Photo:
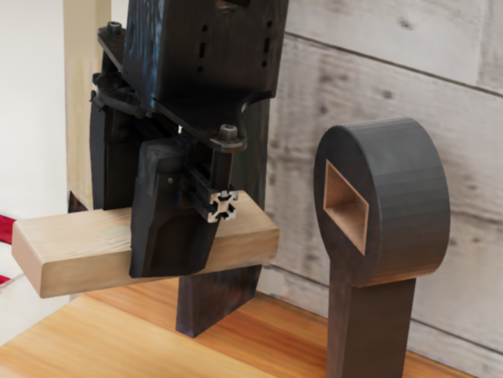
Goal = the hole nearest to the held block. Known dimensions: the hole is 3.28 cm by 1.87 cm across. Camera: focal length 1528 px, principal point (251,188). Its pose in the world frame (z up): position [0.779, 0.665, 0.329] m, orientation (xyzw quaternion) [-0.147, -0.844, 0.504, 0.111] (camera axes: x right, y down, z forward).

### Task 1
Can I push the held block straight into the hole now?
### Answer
Not yet. Tilt the held block's back end 7 degrees to the far side, pivoting on its leading end. Roll it 2 degrees counterclockwise, as seen from its back end. Move the held block 2 mm toward the top of the picture and 22 mm to the near side. Then slide it straight in.
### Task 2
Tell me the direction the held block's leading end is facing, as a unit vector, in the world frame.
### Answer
[-0.99, -0.11, -0.07]
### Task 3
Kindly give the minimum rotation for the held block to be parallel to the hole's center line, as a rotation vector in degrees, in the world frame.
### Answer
[0, 4, -6]
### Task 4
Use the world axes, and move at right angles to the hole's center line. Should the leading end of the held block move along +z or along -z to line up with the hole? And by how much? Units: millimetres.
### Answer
+z, 13 mm
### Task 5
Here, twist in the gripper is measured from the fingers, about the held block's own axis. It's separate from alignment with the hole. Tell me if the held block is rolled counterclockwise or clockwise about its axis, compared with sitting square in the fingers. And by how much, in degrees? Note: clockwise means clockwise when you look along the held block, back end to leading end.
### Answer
Clockwise, 2 degrees
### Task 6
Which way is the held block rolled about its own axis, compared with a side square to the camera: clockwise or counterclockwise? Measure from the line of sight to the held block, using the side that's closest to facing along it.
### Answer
Clockwise
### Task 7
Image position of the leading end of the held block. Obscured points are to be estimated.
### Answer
(260,225)
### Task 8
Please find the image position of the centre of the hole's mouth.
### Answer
(345,206)
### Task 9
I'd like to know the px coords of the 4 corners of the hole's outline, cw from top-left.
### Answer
(328,163), (366,204), (362,251), (325,208)
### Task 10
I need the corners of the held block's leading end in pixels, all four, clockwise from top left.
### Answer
(245,189), (281,227), (276,262), (240,223)
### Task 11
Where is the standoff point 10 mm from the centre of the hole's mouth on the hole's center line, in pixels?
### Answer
(319,210)
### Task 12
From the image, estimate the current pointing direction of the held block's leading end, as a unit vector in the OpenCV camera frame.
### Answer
[0.88, -0.12, 0.45]
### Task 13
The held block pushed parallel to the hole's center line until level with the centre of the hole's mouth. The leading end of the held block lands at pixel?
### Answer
(322,215)
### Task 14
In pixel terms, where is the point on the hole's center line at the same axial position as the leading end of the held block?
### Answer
(281,216)
